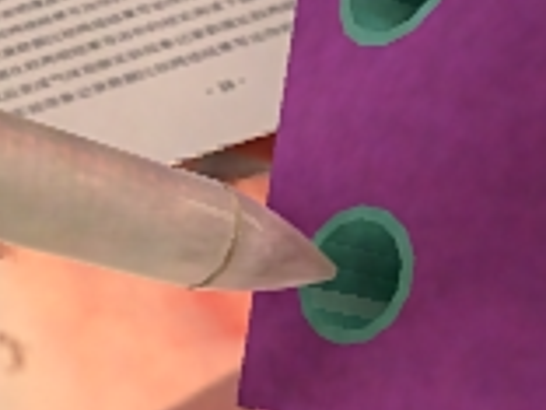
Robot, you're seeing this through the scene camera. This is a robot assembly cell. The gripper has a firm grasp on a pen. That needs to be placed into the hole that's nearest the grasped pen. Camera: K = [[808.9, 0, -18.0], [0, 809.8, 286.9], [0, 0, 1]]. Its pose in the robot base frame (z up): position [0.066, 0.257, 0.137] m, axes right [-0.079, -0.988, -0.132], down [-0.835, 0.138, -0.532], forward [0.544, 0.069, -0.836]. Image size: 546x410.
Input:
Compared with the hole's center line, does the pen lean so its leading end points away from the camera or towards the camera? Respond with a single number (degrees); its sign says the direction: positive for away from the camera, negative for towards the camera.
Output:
+4
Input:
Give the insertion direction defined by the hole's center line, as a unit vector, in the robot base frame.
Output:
[0.00, -0.85, -0.52]
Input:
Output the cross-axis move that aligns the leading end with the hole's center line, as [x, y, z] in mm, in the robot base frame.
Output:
[0.1, -0.1, 0.2]
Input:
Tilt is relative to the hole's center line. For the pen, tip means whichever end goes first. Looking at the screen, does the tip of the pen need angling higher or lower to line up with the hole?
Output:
Higher
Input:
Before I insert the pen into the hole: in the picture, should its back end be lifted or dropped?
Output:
Dropped
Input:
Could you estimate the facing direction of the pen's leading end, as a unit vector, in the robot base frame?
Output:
[0.01, -0.81, -0.59]
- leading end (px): x=331, y=272
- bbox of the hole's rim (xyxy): [307, 218, 401, 331]
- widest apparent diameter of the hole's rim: 115 px
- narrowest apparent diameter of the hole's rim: 90 px
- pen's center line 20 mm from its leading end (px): x=178, y=228
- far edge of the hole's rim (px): x=310, y=265
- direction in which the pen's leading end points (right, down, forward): [0.88, 0.19, 0.44]
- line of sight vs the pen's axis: 41°
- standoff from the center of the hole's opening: 2.6 mm
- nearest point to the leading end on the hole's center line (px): x=332, y=270
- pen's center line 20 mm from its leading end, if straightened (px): x=168, y=235
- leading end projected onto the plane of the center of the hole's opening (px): x=350, y=276
